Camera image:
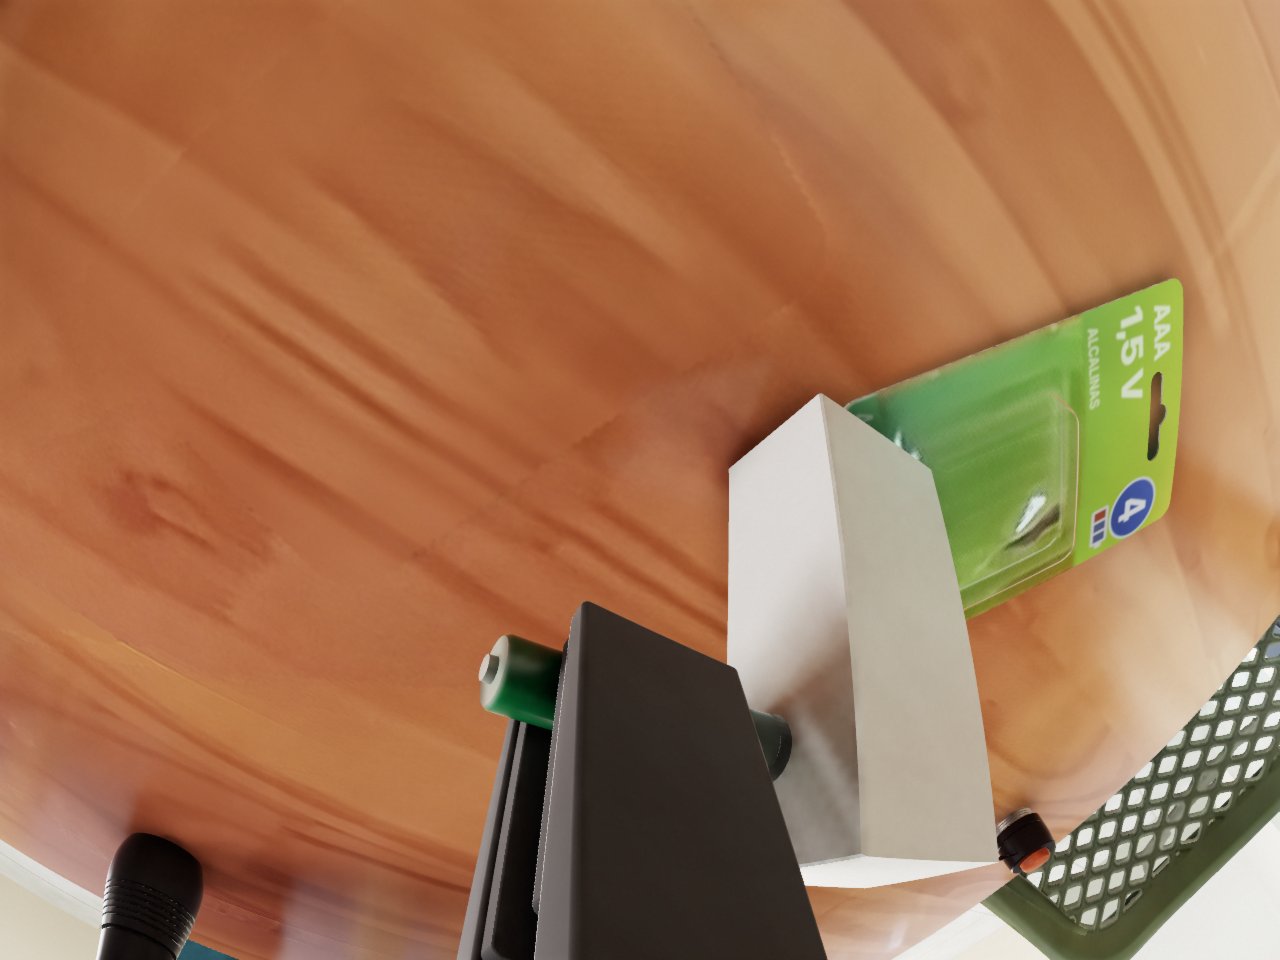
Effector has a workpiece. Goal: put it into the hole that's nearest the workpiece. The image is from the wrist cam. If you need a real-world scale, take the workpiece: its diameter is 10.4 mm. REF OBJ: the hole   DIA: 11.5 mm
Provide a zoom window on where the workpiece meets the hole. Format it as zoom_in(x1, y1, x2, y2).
zoom_in(700, 680, 830, 810)
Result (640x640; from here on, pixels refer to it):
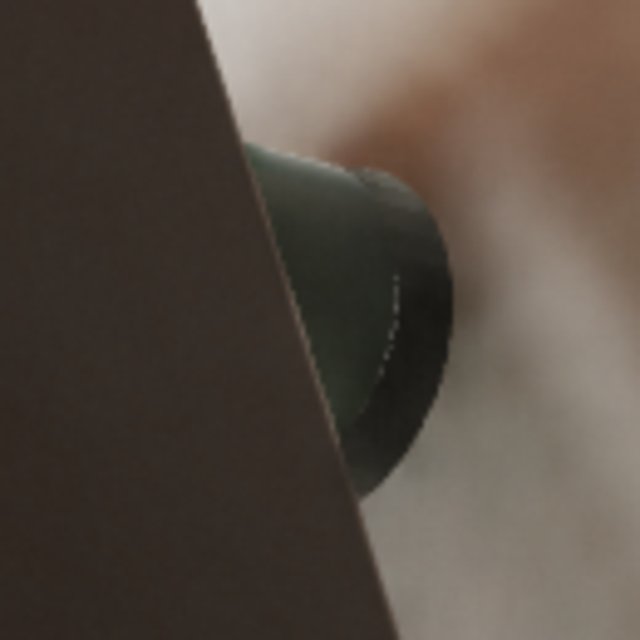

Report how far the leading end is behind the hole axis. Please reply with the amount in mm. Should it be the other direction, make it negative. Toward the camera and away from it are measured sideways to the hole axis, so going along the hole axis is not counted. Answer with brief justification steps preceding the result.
Leading end at [296, 325], hole at [322, 345]
Gap along the axis ≈ 0.6 mm
Pushed straight in, it lands at [309, 329]
Its miss has a component of 16.7 px away from the viewer
Scale that way ≈ 20.51 px/mm
Offset = 16.7 / 20.51 = 0.8 mm
Answer: 0.8

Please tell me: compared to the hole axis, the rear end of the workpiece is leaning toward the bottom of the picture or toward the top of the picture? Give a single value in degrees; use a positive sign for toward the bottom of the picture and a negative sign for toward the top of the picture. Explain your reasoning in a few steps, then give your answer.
Leading end at [296, 325]
10 mm back along its center line: [39, 263]
If it were straight, that would be at [46, 258]
The difference has a component of 6.4 px toward the bottom of the picture
At about 33.3 px/mm, that's 6.4 / 33.3 = 0.2 mm
Its rear end leans asin(0.2 / 10) = 1° that way, so its leading end points toward the top of the picture
Answer: 1

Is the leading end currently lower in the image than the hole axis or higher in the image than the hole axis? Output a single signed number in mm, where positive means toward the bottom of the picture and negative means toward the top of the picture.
-0.4

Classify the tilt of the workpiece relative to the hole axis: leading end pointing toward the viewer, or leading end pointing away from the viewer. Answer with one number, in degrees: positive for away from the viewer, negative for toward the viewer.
-1

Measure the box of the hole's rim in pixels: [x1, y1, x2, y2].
[200, 169, 453, 524]

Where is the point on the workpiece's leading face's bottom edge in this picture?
[252, 483]

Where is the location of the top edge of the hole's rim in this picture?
[372, 169]

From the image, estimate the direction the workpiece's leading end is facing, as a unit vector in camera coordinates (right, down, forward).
[0.85, 0.39, 0.35]

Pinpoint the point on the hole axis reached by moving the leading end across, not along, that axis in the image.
[309, 342]
